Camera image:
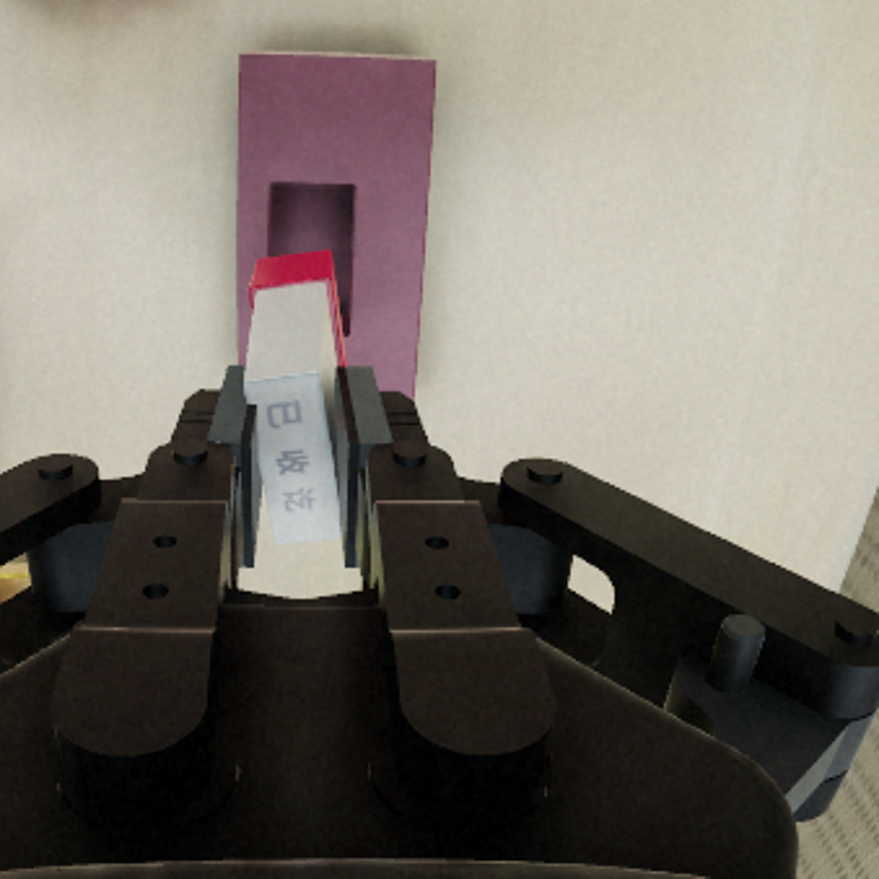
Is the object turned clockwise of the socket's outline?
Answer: No.

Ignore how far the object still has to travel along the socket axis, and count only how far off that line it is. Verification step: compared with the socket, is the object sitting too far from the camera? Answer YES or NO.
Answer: YES

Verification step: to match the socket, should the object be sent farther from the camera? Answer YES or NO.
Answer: NO

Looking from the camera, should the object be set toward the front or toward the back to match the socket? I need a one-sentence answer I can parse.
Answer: It should be set toward the front.

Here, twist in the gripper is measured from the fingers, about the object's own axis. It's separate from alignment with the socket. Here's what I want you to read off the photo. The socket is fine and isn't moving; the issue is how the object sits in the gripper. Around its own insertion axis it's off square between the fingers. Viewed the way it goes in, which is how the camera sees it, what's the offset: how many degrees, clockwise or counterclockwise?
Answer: 9 degrees counterclockwise
